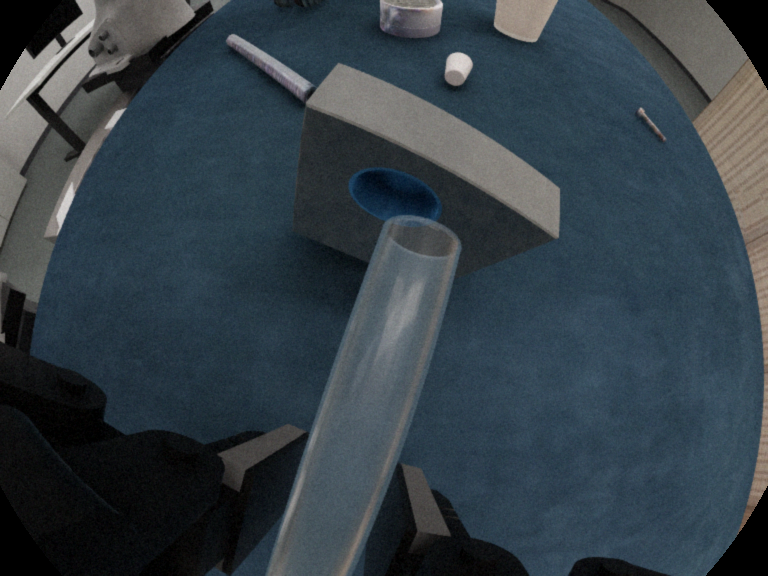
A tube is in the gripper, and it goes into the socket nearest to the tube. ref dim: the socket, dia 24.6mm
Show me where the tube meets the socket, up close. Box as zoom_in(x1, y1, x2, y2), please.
zoom_in(210, 106, 680, 576)
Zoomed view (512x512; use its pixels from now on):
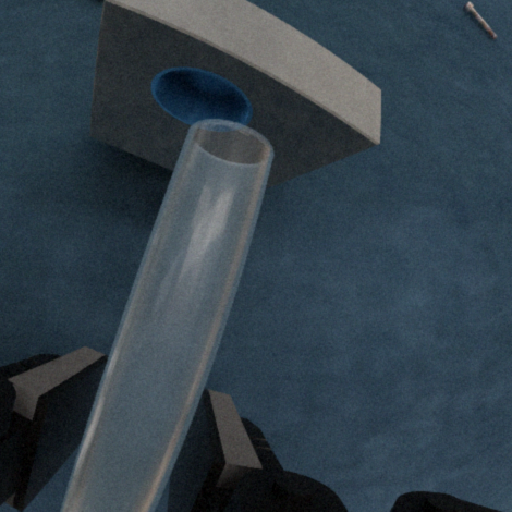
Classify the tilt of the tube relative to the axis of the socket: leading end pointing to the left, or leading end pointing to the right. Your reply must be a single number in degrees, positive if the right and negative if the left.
0
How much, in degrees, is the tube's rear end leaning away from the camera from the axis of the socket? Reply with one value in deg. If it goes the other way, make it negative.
0
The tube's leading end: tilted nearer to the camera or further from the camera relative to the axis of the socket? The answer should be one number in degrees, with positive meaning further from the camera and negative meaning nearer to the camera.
0
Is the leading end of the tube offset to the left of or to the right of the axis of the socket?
right
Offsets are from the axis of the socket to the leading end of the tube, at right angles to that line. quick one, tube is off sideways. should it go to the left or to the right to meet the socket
to the left
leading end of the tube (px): (231, 143)
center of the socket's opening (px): (200, 102)
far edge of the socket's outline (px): (195, 125)
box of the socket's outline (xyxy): [154, 70, 248, 129]
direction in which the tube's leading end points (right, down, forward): [0.31, -0.91, 0.28]
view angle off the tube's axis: 63 degrees
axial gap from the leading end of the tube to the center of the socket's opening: 0.9 cm
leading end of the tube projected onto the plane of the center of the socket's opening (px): (239, 114)
